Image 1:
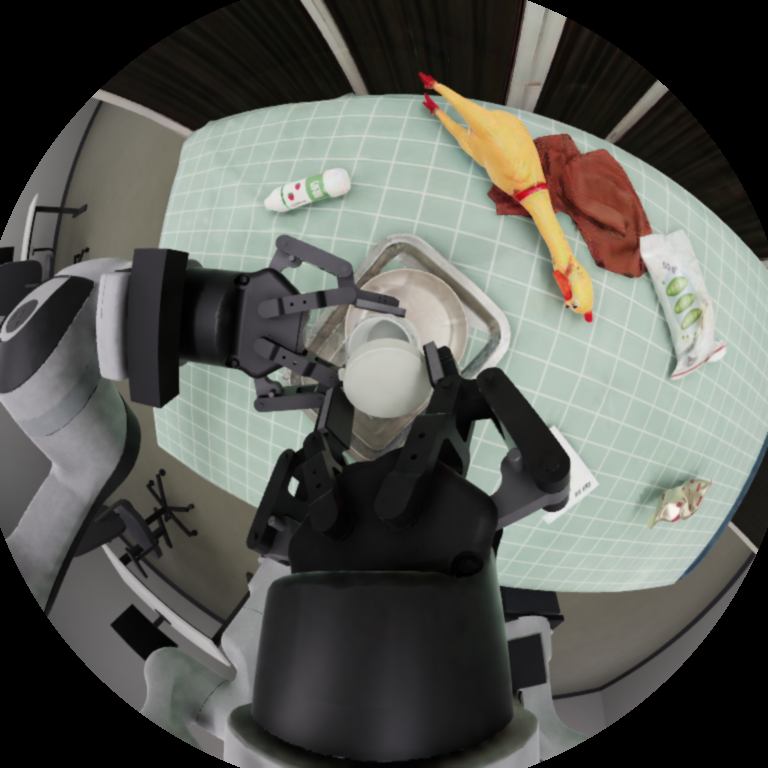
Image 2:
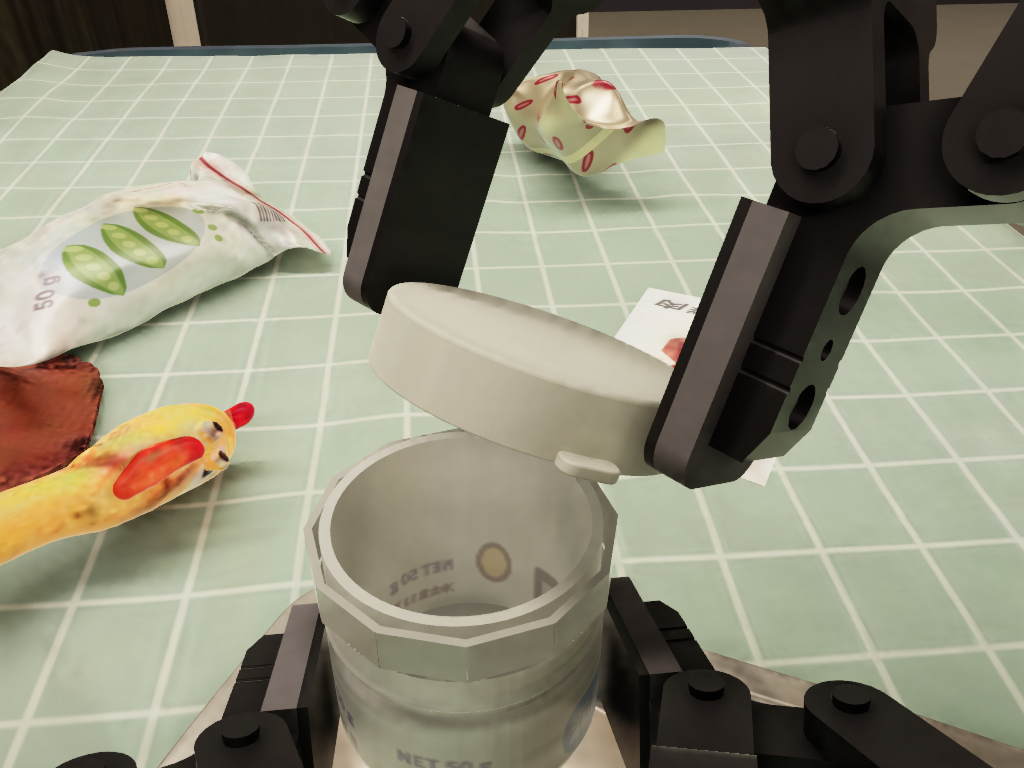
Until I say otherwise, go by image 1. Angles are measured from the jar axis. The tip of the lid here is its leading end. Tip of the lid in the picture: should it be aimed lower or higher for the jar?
lower

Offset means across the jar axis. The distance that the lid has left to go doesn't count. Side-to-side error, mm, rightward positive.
6.3 mm

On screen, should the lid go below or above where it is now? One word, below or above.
above

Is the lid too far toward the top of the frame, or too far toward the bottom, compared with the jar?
Too far toward the bottom

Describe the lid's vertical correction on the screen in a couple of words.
Move it up

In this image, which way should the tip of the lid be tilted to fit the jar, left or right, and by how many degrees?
Right, 12 degrees
